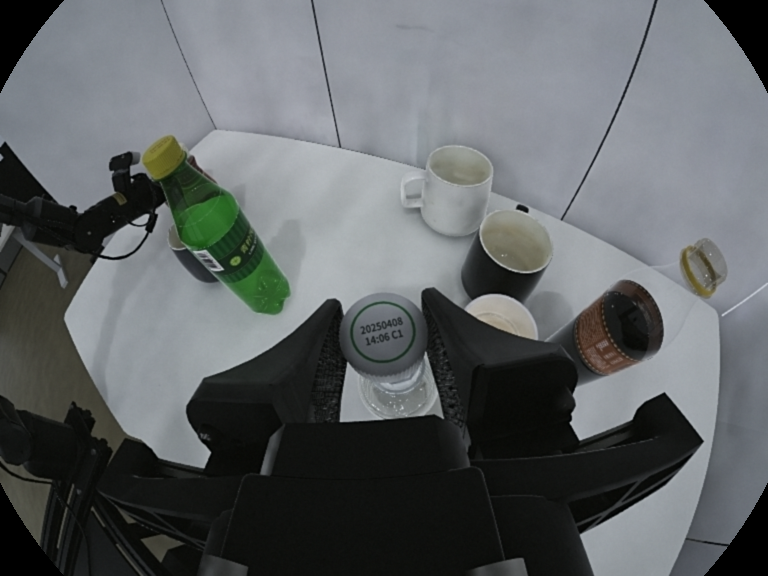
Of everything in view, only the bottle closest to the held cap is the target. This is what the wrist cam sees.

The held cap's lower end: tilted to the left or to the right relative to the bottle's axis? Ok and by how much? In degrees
0 degrees
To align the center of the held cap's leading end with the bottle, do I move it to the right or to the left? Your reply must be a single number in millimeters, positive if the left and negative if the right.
-2.8
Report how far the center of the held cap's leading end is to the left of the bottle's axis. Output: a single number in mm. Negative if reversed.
2.8
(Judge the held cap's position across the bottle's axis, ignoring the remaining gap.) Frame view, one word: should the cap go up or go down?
up
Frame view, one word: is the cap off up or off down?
down
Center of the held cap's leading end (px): (385, 343)
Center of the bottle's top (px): (395, 359)
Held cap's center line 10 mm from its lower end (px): (383, 335)
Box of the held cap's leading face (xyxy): [345, 305, 426, 383]
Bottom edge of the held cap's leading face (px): (385, 383)
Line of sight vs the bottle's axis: 14 degrees
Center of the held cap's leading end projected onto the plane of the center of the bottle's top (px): (389, 364)
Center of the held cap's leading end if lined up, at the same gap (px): (392, 337)
